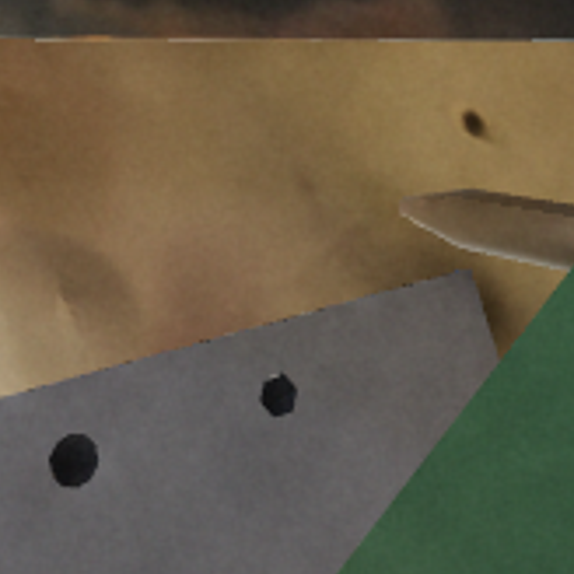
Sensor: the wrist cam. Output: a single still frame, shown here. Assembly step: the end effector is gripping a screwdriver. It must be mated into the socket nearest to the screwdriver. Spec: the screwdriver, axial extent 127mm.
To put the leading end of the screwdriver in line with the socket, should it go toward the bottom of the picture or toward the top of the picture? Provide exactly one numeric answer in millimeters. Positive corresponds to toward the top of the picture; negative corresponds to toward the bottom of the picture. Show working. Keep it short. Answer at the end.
Leading end at (406, 206), socket at (74, 460)
Gap along the axis ≈ 93.5 mm
Pushed straight in, it lands at (79, 428)
Its miss has a component of 32.3 px toward the top of the picture
Scale that way ≈ 7.67 px/mm
Offset = 32.3 / 7.67 = 4.2 mm
Answer: -4.2

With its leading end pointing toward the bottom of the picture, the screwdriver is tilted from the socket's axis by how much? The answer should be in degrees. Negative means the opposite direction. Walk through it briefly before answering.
Leading end at (406, 206)
20 mm back along its center line: (524, 228)
If it were straight, that would be at (510, 134)
The difference has a component of 78.9 px toward the bottom of the picture
At about 9.88 px/mm, that's 78.9 / 9.88 = 8.0 mm
Its rear end leans asin(8.0 / 20) = 24° that way, so its leading end points toward the top of the picture
Answer: -24

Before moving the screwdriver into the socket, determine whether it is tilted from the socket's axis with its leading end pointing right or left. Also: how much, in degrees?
Left, 8 deg
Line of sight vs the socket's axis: 23 deg
